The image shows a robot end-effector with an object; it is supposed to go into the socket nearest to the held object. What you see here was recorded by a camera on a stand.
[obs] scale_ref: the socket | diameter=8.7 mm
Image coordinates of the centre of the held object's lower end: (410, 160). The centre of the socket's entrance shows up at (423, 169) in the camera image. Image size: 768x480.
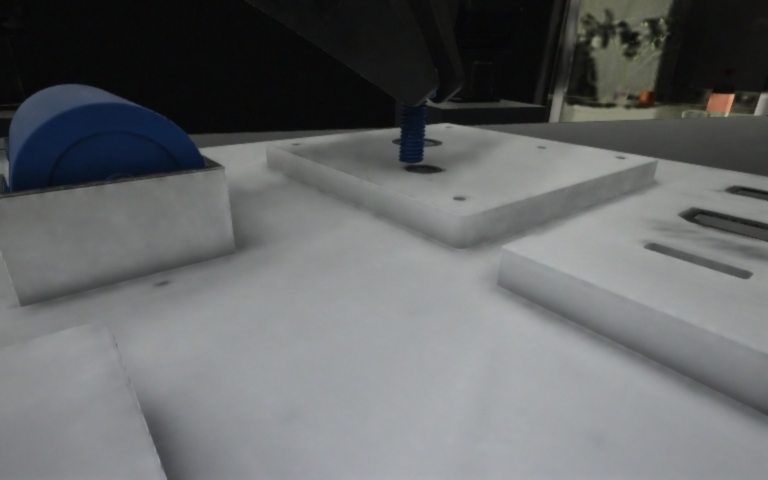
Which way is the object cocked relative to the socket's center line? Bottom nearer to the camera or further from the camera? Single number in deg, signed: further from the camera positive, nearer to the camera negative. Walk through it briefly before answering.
If it were straight, the object would be seen about 78° from end-on
It's seen about 78° from end-on
Its back end leans 78 - 78 = 0°
Answer: 0
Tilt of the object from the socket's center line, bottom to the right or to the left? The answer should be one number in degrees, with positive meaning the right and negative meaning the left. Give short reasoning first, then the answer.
Bottom at (410, 160)
10 mm back along its center line: (412, 129)
If it were straight, that would be at (412, 129)
The difference has a component of 0.6 px to the right
At about 3.13 px/mm, that's 0.6 / 3.13 = 0.2 mm
Its back end leans asin(0.2 / 10) = 1° that way, so its bottom points to the left
Answer: -1
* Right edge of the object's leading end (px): (423, 161)
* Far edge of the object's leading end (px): (411, 157)
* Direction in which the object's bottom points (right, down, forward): [-0.04, 0.92, 0.38]
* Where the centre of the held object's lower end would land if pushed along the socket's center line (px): (410, 168)
